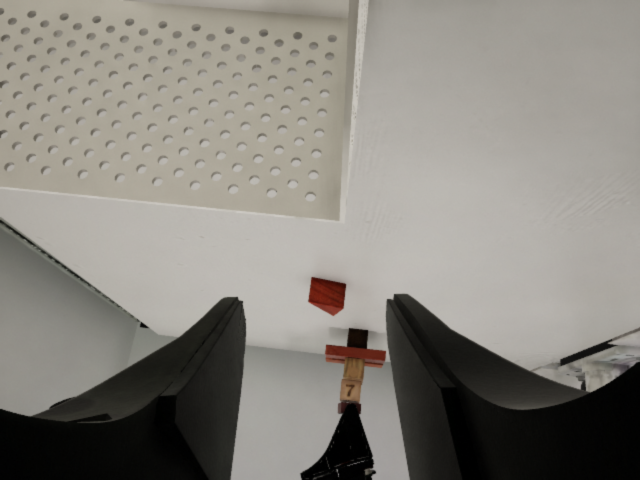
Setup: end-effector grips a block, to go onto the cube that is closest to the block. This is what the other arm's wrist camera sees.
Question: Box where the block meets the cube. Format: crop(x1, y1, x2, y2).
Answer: crop(300, 350, 400, 450)
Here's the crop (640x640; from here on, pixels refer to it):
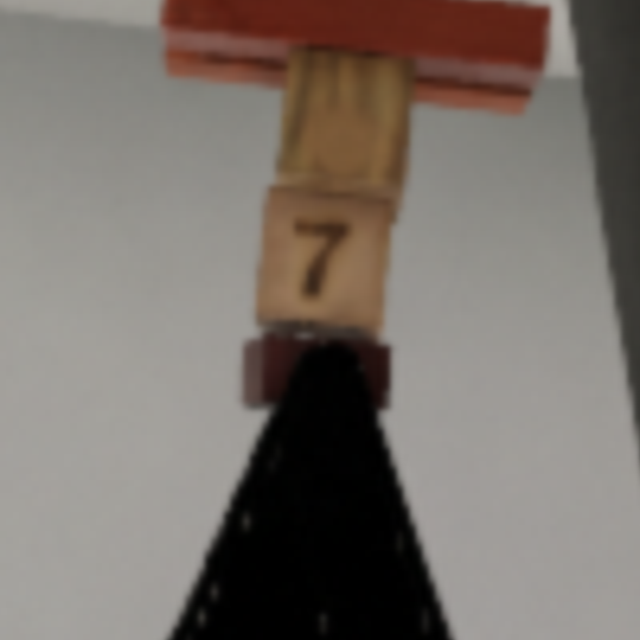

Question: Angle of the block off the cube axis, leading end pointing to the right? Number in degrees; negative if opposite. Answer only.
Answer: -3

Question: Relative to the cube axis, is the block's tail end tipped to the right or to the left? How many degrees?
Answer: 3 deg right

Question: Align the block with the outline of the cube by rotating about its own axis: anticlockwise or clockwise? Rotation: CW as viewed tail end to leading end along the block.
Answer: Anticlockwise

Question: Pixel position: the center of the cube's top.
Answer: (317, 330)

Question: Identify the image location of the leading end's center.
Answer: (316, 341)

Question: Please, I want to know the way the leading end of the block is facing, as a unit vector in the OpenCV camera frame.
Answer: [0.07, -0.93, 0.36]

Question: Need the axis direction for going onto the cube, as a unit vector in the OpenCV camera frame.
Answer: [0.12, -0.92, 0.37]

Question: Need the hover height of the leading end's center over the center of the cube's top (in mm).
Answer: 2

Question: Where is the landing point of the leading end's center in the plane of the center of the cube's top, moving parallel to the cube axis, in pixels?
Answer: (317, 331)
